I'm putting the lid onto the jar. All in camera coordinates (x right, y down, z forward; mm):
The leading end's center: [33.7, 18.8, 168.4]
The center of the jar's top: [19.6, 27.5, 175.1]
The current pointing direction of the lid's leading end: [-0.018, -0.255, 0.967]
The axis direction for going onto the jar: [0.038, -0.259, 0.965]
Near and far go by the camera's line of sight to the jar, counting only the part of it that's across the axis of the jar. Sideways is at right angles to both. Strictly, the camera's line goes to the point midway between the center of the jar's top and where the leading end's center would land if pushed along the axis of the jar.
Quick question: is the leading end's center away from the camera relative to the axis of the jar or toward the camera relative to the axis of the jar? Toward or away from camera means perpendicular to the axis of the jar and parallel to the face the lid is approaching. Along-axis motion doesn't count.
Toward

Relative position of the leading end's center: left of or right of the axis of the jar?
Right

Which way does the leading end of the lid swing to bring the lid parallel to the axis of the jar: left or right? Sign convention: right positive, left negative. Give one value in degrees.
3.1
